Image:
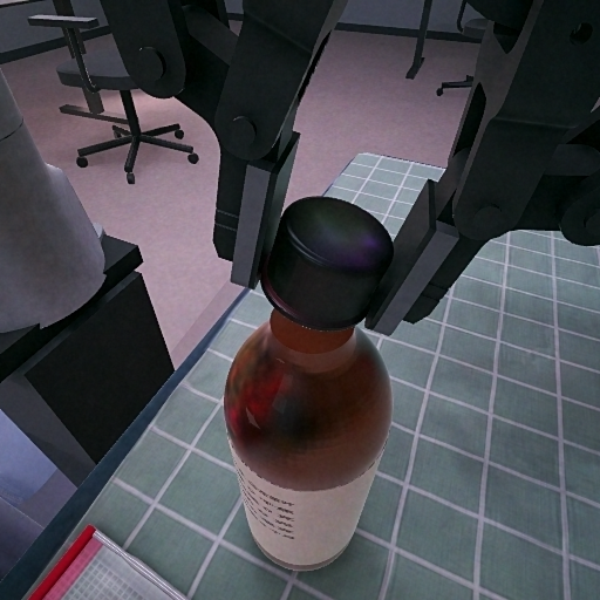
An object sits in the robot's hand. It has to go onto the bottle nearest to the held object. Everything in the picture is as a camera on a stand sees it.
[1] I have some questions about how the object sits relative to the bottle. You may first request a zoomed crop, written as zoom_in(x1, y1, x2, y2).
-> zoom_in(170, 150, 410, 390)
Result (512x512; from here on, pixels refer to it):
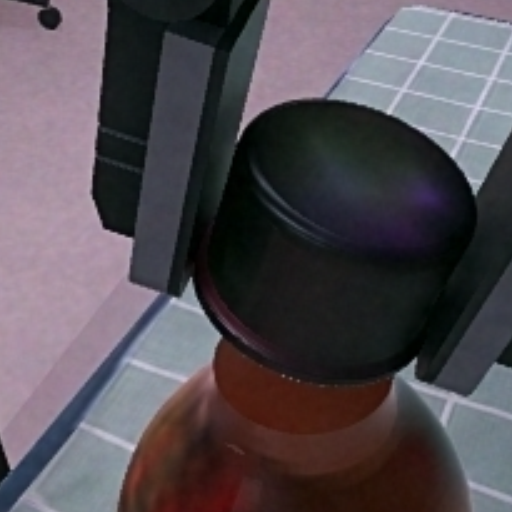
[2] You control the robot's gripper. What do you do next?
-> Swing the object's top 14° left and 3° farther from the camera, pivoting on its lower end. Shift the object 2.2 mm closer to the camera. Then push it straight on.
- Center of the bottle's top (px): (303, 362)
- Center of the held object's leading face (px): (312, 288)
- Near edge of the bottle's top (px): (299, 435)
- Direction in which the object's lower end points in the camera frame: [-0.26, 0.65, 0.72]
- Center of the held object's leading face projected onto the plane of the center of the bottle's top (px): (308, 351)
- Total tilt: 15°
